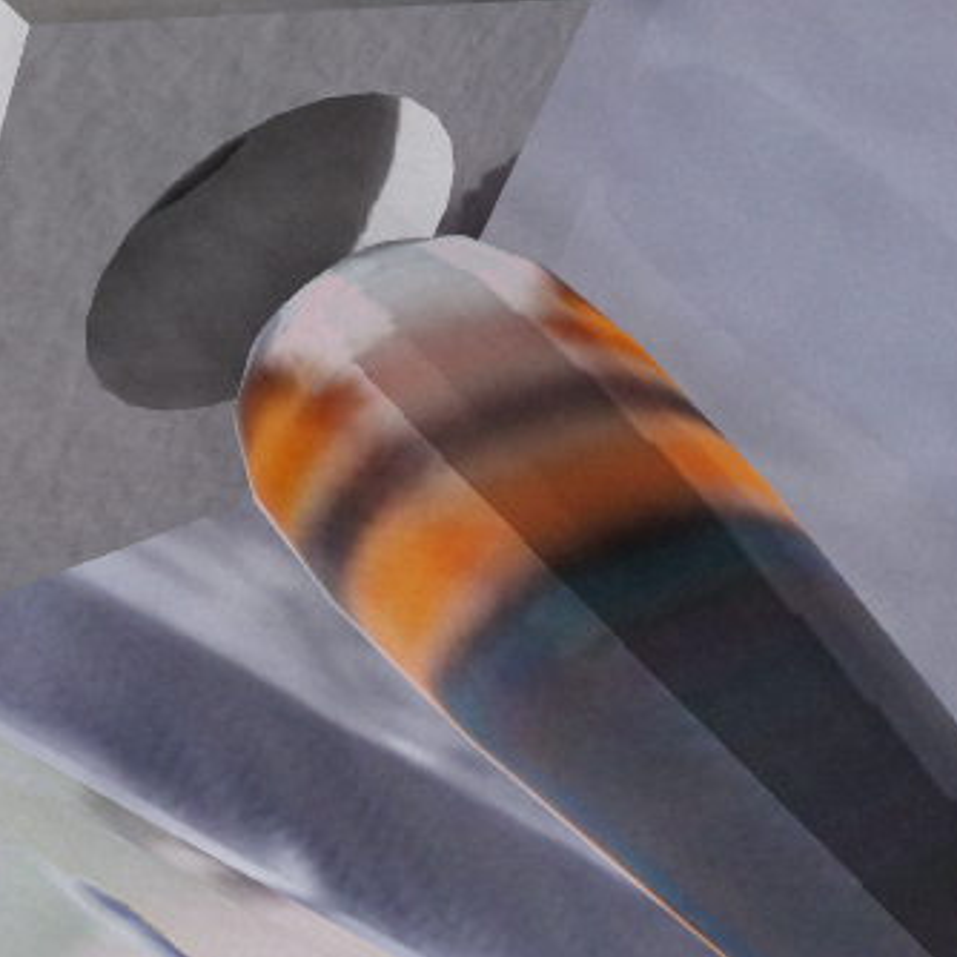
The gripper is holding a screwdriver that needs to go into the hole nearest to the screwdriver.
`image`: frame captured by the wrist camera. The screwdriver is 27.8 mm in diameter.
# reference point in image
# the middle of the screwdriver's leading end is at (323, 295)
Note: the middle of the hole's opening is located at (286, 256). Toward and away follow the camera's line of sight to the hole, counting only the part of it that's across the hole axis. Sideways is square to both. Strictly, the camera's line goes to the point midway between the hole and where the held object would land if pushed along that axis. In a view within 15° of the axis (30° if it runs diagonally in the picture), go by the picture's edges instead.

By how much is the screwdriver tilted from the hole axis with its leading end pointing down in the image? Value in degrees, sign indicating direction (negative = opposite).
-2.6
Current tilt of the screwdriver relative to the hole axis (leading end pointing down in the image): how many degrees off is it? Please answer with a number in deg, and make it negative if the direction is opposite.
-2.6
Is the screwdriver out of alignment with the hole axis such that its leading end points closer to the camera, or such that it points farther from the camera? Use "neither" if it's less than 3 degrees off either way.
closer
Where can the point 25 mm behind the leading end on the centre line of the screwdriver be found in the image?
(558, 540)
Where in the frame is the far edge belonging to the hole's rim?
(359, 326)
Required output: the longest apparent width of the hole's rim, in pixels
431
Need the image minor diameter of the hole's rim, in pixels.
228
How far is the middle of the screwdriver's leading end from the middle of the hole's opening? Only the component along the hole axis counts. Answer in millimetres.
4.3 mm
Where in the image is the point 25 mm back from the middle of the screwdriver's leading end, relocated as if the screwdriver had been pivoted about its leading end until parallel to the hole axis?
(559, 518)
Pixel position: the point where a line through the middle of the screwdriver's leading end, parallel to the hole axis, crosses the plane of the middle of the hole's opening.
(284, 258)
